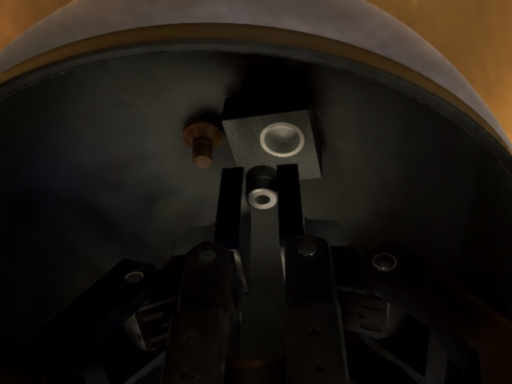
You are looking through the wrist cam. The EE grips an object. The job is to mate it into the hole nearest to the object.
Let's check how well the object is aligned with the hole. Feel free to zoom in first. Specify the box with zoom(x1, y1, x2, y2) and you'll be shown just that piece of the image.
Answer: zoom(210, 110, 330, 230)
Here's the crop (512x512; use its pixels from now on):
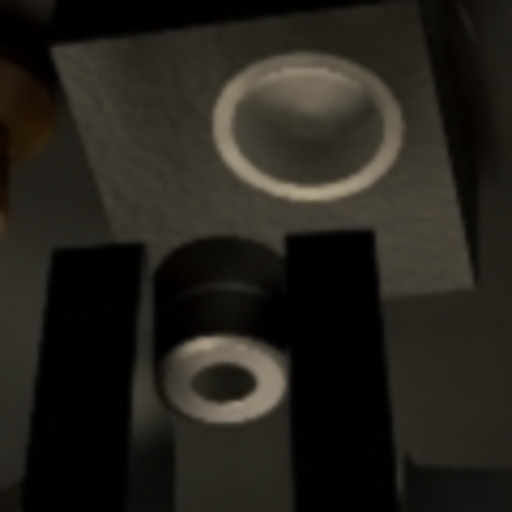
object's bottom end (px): x=223, y=282
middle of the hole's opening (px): x=307, y=128
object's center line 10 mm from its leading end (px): x=224, y=382
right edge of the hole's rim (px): x=384, y=135
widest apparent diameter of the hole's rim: 153 px
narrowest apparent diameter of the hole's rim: 118 px
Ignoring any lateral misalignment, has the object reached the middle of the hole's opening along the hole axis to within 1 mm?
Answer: no
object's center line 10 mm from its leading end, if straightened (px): x=213, y=375
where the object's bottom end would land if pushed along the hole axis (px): x=240, y=127
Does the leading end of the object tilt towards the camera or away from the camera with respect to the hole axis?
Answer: towards
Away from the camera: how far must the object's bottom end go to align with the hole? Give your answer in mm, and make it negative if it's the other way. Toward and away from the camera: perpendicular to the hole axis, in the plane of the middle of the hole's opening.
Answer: -0.6
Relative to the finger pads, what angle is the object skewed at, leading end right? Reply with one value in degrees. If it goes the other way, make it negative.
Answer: 0
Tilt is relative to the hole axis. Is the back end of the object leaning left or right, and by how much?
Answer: Right, 5°
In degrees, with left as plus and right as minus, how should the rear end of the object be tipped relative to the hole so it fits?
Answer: +5°
